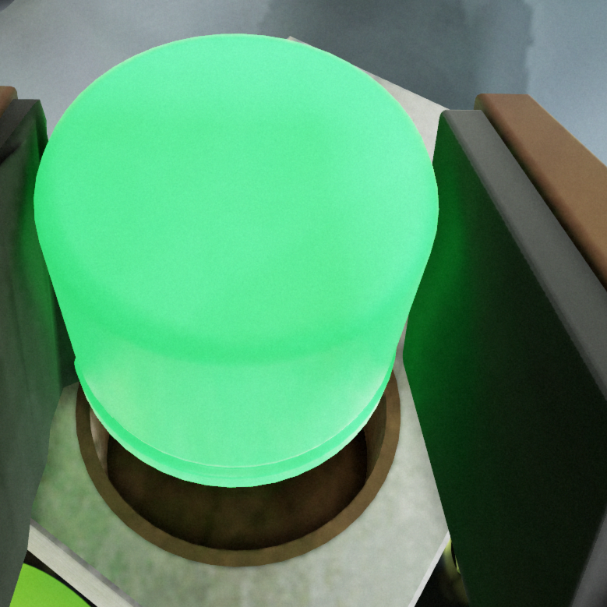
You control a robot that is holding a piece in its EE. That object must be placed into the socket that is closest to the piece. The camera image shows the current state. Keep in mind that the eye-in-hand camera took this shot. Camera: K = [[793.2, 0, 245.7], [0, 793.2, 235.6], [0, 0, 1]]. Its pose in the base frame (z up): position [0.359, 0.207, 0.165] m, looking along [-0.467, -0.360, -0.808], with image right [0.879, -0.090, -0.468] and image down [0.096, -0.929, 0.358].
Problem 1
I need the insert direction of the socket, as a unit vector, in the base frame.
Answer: [-0.34, -0.84, -0.43]
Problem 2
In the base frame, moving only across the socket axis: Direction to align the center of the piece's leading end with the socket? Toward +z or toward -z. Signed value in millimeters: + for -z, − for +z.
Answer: 0
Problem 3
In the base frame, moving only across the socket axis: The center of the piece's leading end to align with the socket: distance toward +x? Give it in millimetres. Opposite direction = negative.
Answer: 0
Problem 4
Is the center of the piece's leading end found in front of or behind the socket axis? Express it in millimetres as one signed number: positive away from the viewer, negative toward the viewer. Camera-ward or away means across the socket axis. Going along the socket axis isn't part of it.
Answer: 0
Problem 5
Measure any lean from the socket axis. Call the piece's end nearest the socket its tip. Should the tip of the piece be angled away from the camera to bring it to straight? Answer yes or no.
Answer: no
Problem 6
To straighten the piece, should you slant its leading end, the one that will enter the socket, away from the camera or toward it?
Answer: toward
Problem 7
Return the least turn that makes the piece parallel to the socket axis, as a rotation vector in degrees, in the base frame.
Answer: [-3, 0, 2]
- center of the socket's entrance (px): (238, 396)
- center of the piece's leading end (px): (234, 329)
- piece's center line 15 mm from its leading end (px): (235, 245)
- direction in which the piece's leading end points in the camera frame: [-0.02, 0.54, 0.84]
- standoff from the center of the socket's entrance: 16 mm
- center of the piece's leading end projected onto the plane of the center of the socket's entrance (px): (233, 398)
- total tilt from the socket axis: 3.2 degrees
